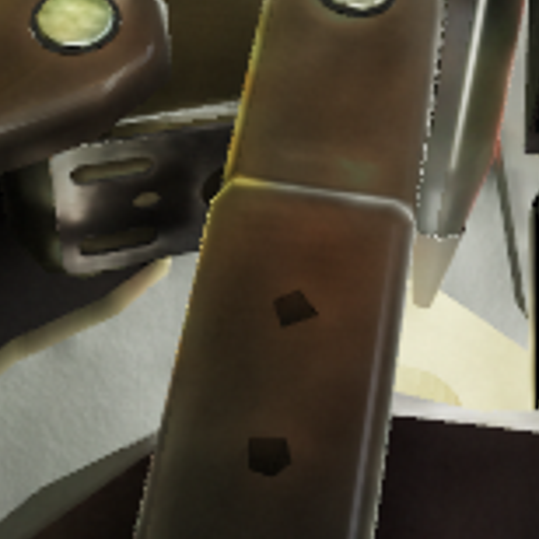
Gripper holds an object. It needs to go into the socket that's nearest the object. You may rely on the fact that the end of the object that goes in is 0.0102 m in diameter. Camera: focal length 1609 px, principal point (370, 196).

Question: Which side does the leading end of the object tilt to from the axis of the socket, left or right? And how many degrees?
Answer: left, 0.7°
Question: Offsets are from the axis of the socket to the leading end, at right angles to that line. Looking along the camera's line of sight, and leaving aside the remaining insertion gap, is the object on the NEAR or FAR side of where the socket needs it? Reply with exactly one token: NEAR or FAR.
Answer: FAR
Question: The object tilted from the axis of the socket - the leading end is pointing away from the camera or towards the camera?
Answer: towards
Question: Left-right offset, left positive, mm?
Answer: -1 mm
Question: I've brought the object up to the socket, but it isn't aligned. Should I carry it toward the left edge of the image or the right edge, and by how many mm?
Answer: The left edge, 1 mm
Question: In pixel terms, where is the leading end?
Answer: (422, 303)
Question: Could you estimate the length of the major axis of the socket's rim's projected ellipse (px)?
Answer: 125 px
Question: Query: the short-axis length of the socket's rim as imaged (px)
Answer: 90 px
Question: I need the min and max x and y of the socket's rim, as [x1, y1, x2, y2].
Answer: [339, 365, 463, 455]
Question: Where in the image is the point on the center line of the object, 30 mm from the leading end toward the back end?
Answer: (464, 45)
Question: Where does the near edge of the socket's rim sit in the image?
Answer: (394, 455)
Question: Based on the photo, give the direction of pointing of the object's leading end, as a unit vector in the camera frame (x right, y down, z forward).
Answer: [-0.12, 0.88, 0.46]
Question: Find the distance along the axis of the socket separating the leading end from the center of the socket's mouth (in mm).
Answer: 14 mm
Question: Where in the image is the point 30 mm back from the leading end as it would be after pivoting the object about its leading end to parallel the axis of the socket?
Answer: (456, 72)
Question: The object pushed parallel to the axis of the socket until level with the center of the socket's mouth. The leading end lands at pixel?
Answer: (408, 396)
